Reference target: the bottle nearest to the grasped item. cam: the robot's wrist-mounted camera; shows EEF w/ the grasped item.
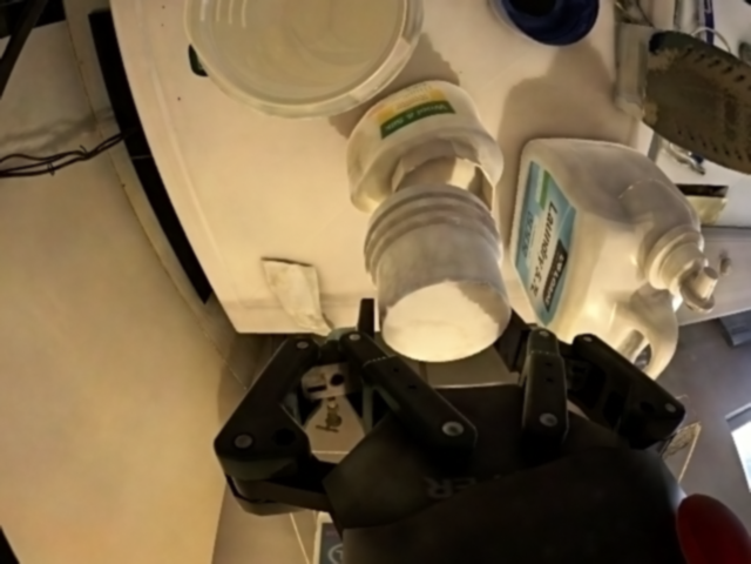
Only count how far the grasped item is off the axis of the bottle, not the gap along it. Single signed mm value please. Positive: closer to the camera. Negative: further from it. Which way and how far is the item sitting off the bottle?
-5

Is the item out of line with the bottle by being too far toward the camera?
No

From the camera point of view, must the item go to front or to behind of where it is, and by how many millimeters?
To front, 5 mm

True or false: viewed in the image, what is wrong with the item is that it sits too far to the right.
False
